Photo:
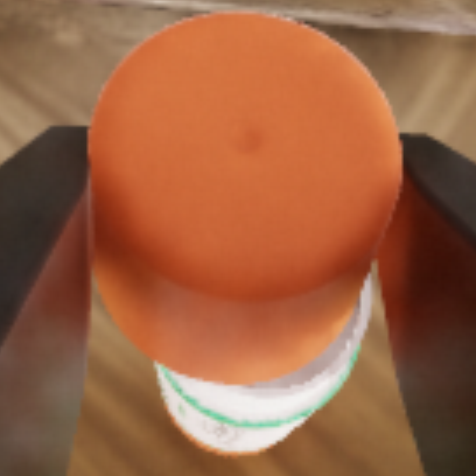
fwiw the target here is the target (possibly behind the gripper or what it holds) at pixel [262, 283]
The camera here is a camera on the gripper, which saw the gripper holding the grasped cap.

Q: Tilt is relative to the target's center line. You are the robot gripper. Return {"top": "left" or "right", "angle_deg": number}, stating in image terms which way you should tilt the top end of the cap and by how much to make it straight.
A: {"top": "left", "angle_deg": 2}

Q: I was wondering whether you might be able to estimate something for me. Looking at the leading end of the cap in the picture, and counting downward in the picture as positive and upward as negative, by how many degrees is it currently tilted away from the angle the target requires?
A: +11°

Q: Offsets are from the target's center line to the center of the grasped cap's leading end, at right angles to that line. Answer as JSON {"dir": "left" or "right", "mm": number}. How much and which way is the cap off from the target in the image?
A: {"dir": "left", "mm": 4}

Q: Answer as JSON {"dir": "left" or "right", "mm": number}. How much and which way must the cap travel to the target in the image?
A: {"dir": "right", "mm": 4}

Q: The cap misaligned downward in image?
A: No

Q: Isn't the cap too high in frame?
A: Yes

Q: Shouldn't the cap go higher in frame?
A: No
